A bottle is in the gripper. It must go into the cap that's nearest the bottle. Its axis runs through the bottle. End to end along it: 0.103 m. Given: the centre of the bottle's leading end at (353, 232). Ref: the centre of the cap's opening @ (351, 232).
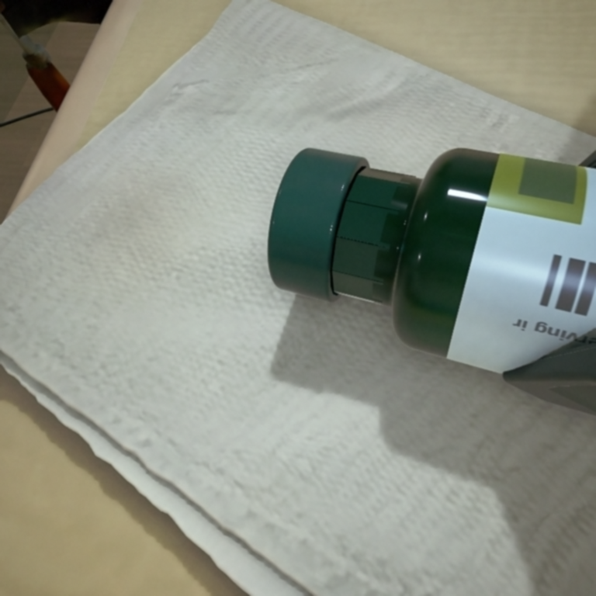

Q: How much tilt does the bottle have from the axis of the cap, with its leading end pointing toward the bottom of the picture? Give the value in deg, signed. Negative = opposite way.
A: 0

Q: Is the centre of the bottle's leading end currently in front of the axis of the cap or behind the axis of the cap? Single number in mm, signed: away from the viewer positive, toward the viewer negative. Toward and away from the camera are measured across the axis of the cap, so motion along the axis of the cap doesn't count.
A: -2.3
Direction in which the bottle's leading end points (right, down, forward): [-0.93, -0.24, 0.28]
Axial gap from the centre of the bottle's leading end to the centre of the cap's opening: 1.1 mm
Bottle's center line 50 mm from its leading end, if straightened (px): (559, 276)
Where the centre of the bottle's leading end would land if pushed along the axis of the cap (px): (349, 231)
